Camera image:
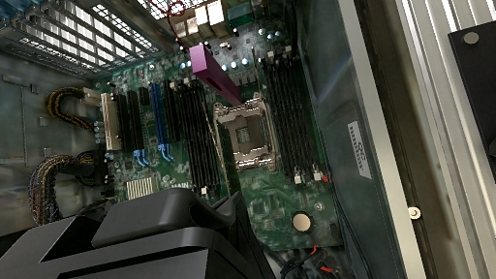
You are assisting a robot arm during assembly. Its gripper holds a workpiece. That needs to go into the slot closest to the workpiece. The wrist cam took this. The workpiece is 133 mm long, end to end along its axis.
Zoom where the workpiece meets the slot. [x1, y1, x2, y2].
[120, 50, 270, 200]
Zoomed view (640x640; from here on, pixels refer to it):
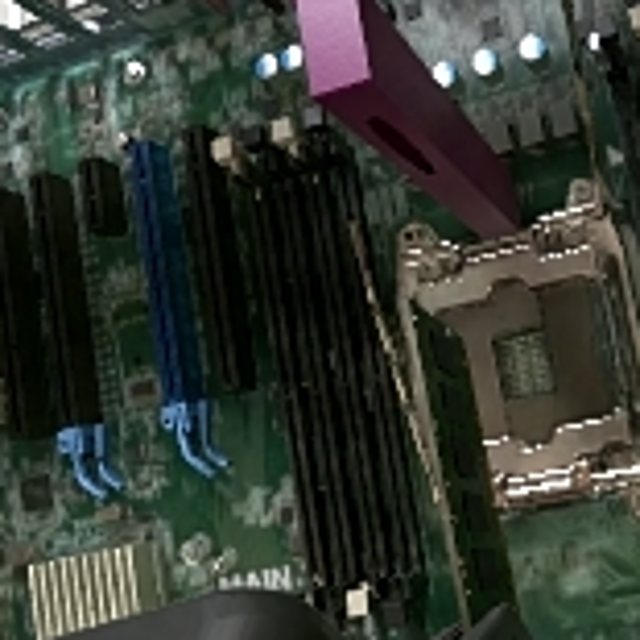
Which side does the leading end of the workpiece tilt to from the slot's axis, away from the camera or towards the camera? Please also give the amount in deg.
away, 10°
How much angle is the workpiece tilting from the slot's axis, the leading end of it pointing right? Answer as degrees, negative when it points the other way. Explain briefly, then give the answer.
Leading end at (435, 320)
50 mm back along its center line: (482, 556)
If it were straight, that would be at (477, 557)
The difference has a component of 4.8 px right
At about 5.02 px/mm, that's 4.8 / 5.02 = 1.0 mm
Its tail end leans asin(1.0 / 50) = 1° that way, so its leading end points left
So: -1
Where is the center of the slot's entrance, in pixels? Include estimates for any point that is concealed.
(404, 148)
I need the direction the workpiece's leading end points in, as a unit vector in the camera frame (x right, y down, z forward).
[-0.22, -0.94, 0.27]
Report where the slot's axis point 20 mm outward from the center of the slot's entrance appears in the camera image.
(421, 240)
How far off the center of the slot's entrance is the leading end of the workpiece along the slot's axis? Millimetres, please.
35.7 mm
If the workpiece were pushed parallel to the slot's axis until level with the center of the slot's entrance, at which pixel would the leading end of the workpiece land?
(406, 160)
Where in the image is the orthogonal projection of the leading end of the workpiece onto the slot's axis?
(434, 314)
